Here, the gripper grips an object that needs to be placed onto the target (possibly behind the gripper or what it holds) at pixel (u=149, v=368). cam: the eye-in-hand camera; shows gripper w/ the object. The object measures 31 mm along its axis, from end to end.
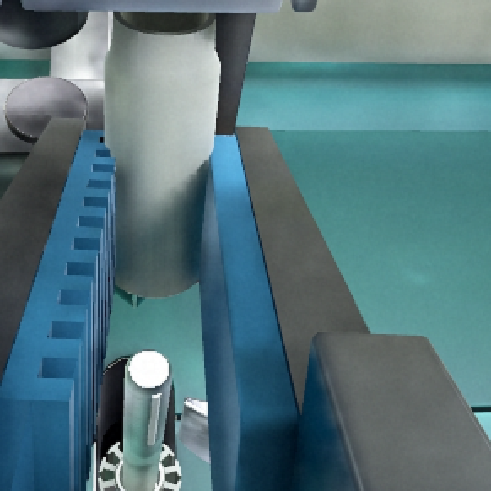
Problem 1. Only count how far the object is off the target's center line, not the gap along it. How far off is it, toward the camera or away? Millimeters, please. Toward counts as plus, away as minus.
+2.9 mm
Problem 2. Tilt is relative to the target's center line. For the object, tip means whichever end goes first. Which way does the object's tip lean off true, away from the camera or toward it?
Toward
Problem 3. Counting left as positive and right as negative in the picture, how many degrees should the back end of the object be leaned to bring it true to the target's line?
-1.6°
